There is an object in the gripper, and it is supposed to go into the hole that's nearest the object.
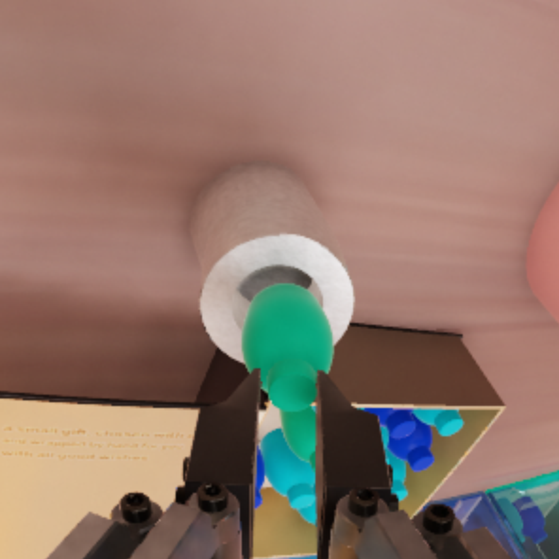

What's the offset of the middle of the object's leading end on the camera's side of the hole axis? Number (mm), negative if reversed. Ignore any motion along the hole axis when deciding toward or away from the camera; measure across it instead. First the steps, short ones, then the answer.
Leading end at (284, 313), hole at (277, 306)
Gap along the axis ≈ 0.2 mm
Pushed straight in, it lands at (284, 313)
Its miss has a component of 8.0 px away from the camera
Scale that way ≈ 2.74 px/mm
Offset = 8.0 / 2.74 = 2.9 mm
Final answer: -2.9
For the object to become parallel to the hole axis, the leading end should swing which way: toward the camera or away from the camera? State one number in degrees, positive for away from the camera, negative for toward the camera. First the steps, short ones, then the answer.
Leading end at (284, 313)
30 mm back along its center line: (290, 369)
If it were straight, that would be at (292, 369)
The difference has a component of 0.3 px away from the camera
At about 2.93 px/mm, that's 0.3 / 2.93 = 0.1 mm
Its tail end leans asin(0.1 / 30) = 0° that way
Final answer: 0
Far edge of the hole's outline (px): (282, 344)
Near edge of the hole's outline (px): (272, 265)
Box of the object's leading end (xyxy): [247, 281, 320, 344]
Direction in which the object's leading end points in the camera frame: [-0.11, -0.44, 0.89]
